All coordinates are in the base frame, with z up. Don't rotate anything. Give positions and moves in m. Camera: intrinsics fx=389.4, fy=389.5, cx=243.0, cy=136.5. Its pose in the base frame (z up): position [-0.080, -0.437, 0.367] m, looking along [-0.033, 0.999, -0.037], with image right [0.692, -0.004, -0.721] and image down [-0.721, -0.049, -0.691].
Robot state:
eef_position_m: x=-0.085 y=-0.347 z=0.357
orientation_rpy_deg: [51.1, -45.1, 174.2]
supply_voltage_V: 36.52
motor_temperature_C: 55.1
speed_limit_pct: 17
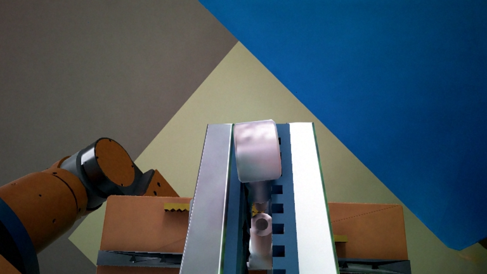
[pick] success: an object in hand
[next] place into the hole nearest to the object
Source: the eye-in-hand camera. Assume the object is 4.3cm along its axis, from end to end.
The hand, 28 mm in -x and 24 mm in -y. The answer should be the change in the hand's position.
x=-0.028 y=-0.024 z=0.000

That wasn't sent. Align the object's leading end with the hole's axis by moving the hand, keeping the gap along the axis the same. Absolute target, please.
x=-0.087 y=-0.349 z=0.355
